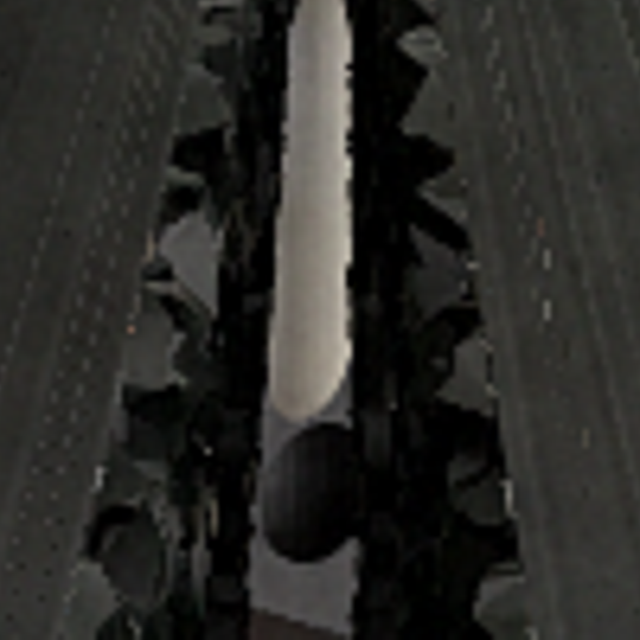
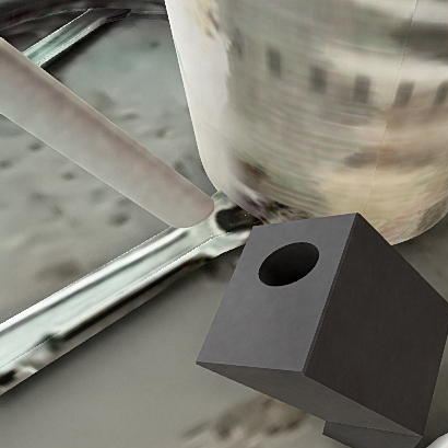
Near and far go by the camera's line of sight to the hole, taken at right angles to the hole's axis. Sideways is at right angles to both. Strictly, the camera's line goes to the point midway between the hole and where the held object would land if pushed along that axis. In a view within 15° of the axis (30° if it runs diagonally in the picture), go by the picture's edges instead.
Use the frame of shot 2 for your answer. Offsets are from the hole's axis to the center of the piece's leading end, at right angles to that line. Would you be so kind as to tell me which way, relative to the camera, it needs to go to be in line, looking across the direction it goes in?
Toward the camera
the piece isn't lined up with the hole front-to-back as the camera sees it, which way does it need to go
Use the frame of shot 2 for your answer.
forward, toward the camera
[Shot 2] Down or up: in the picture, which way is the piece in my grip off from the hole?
down
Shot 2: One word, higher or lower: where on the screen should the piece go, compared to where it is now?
higher
